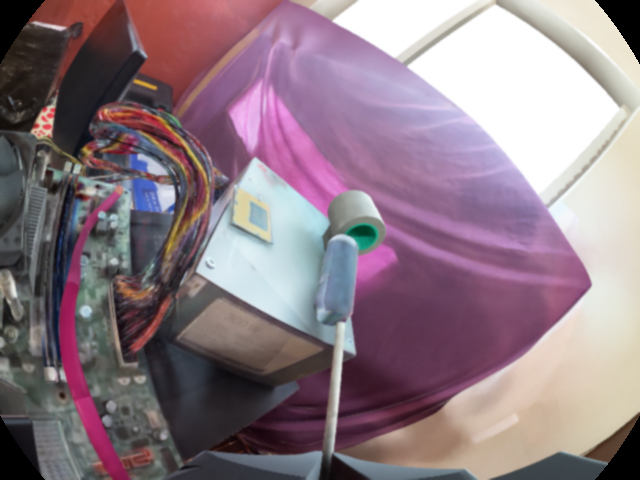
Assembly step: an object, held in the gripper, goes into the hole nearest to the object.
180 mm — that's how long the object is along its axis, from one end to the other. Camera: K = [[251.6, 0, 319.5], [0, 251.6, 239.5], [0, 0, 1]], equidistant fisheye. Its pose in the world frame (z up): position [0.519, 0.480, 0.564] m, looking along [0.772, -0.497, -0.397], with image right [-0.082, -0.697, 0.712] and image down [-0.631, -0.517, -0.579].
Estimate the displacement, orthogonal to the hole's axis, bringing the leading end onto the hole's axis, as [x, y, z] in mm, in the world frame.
[0.5, -7.5, 11.2]
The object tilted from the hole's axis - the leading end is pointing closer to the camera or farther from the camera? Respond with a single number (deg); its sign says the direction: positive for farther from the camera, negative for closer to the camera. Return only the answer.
+7
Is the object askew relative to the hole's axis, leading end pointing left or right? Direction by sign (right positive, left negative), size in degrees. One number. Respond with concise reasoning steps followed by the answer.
Leading end at [343, 243]
50 mm back along its center line: [336, 300]
If it were straight, that would be at [360, 301]
The difference has a component of 21.5 px left
At about 1.73 px/mm, that's 21.5 / 1.73 = 12.4 mm
Its tail end leans asin(12.4 / 50) = 14° that way, so its leading end points right
Answer: +14
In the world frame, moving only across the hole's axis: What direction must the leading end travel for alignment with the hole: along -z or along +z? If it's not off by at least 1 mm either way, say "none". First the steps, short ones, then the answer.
Move right ≈ 13.3 mm, along [0.03, -0.43, 0.90]
Move farther from the camera ≈ 1.9 mm, along [0.06, -0.90, -0.43]
z: 13.3 × 0.9 + 1.9 × -0.43 = 11.2 mm
Answer: +z
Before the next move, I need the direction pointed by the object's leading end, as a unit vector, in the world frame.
[0.97, -0.15, 0.17]
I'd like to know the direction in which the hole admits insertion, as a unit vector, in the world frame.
[1.00, 0.07, 0.00]
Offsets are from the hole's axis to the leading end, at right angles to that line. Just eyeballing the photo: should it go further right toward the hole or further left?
It should go further right.
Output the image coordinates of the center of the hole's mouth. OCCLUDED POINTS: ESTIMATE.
[361, 237]
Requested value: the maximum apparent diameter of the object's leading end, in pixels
26 px
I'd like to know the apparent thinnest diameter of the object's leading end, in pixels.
19 px
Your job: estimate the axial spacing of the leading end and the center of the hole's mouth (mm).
1.8 mm
